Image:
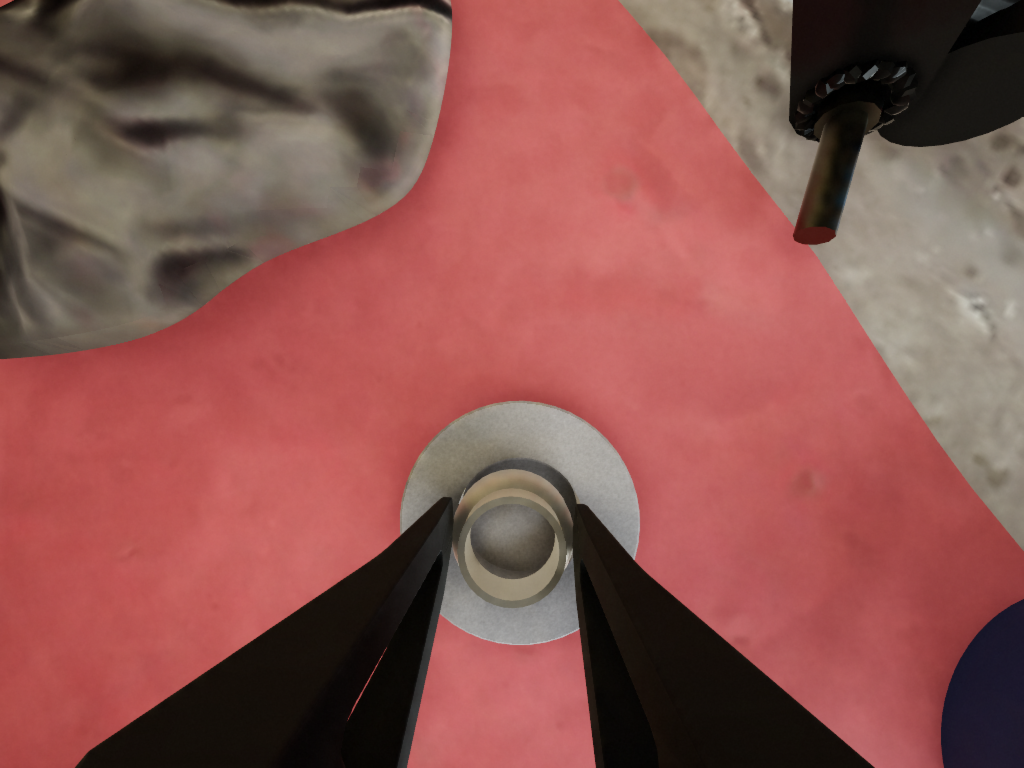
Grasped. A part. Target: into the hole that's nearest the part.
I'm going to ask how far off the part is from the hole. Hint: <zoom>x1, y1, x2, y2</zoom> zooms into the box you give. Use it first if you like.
<zoom>370, 410, 630, 670</zoom>
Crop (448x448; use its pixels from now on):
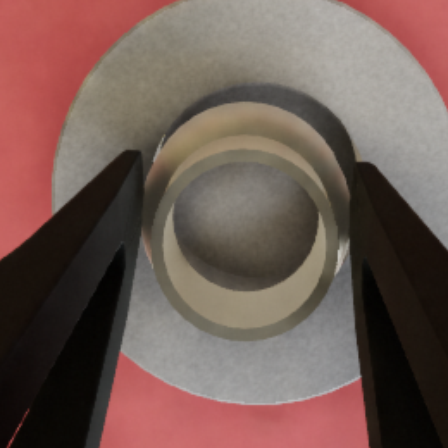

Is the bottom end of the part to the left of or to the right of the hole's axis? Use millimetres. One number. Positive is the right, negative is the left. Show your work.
Leading end at [246, 203], hole at [257, 192]
Gap along the axis ≈ 4.7 mm
Pushed straight in, it lands at [246, 194]
Its miss has a component of 11.4 px to the left
Scale that way ≈ 5.09 px/mm
Offset = 11.4 / 5.09 = 2.2 mm
Answer: -2.2

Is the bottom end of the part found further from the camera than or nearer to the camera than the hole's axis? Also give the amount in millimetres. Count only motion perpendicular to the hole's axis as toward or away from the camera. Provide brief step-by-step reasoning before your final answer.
Leading end at [246, 203], hole at [257, 192]
Gap along the axis ≈ 4.7 mm
Pushed straight in, it lands at [246, 194]
Its miss has a component of 2.5 px further from the camera
Scale that way ≈ 5.18 px/mm
Offset = 2.5 / 5.18 = 0.5 mm
Answer: Further, 0.5 mm

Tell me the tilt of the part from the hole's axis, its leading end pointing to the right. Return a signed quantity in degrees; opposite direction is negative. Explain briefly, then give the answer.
Leading end at [246, 203]
10 mm back along its center line: [245, 224]
If it were straight, that would be at [245, 224]
The difference has a component of 0.6 px to the left
At about 5.81 px/mm, that's 0.6 / 5.81 = 0.1 mm
Its rear end leans asin(0.1 / 10) = 1° that way, so its leading end points to the right
Answer: 1

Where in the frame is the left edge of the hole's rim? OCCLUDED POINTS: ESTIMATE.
[148, 193]

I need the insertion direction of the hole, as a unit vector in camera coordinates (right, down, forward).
[0.01, 0.05, 1.00]

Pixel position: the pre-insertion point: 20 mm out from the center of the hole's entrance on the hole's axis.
[259, 234]
